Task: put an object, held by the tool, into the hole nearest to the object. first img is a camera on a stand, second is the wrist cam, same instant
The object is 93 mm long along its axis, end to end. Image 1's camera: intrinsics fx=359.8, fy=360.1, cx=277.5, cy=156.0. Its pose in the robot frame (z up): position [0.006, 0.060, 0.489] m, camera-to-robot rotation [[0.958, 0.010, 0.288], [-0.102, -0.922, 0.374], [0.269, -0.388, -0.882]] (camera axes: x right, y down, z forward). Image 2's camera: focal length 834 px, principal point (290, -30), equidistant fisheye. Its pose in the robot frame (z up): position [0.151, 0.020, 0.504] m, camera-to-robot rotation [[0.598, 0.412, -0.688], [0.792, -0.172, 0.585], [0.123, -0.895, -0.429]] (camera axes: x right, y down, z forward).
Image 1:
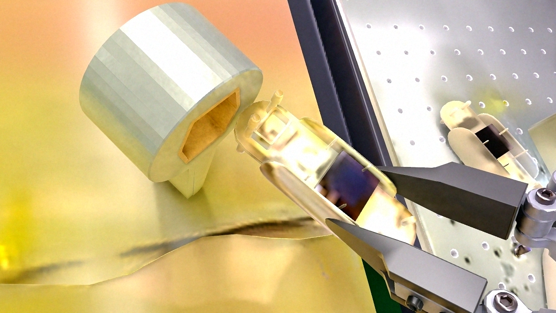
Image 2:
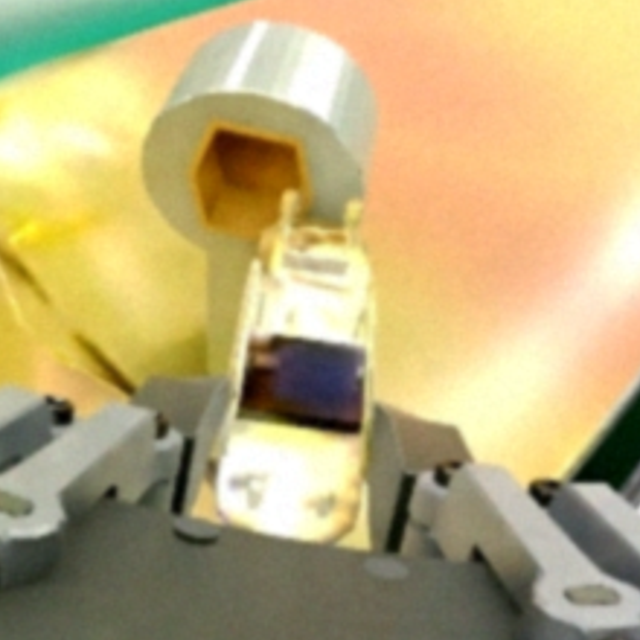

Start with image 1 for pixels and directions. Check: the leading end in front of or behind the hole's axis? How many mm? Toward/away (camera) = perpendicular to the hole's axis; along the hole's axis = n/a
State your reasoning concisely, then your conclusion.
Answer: Image 1: leading end at (243, 110), hole at (210, 128)
Image 2: leading end at (317, 221), hole at (249, 186)
Let g be the gap along the axis, d the offset away from image 1's camera, and s the offset downward in image 1
s ≈ -14.6 mm
In image 1 it looks 4.5 mm out along the axis: 0.96 g + 0.27 d + 0.01 s = 4.5
In image 2 it looks 19.9 mm across the axis (right is positive): 0.59 d - 0.81 s = 19.9
Solving: g = 1.0 mm, d = 13.7 mm
So: behind, 13.7 mm
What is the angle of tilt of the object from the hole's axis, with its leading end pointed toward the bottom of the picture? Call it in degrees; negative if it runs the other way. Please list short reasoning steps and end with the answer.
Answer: Leading end at (243, 110)
50 mm back along its center line: (332, 183)
If it were straight, that would be at (327, 191)
The difference has a component of 9.7 px toward the top of the picture
At about 2.34 px/mm, that's 9.7 / 2.34 = 4.1 mm
Its back end leans asin(4.1 / 50) = 5° that way, so its leading end points toward the bottom of the picture
So: 5
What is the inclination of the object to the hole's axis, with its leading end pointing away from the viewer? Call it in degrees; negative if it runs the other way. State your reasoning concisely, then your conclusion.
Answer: If it were straight, the object would be seen about 76° from end-on
It's seen about 80° from end-on
Its back end leans 80 - 76 = 4° away from the viewer, so its leading end points toward the viewer
So: -4
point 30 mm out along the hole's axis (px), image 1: (264, 181)
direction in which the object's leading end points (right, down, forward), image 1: [-0.77, -0.63, 0.02]
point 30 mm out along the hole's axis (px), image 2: (220, 264)
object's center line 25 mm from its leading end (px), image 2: (310, 291)
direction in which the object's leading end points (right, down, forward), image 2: [0.09, -0.44, 0.89]
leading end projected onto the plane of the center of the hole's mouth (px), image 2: (318, 218)
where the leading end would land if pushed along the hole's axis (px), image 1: (241, 109)
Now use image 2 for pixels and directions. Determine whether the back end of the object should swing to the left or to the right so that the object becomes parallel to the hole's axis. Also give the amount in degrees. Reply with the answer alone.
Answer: left, 6°
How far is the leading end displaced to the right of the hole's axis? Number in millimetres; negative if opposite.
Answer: 19.7
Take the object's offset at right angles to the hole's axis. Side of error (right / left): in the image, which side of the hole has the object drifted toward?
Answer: Right
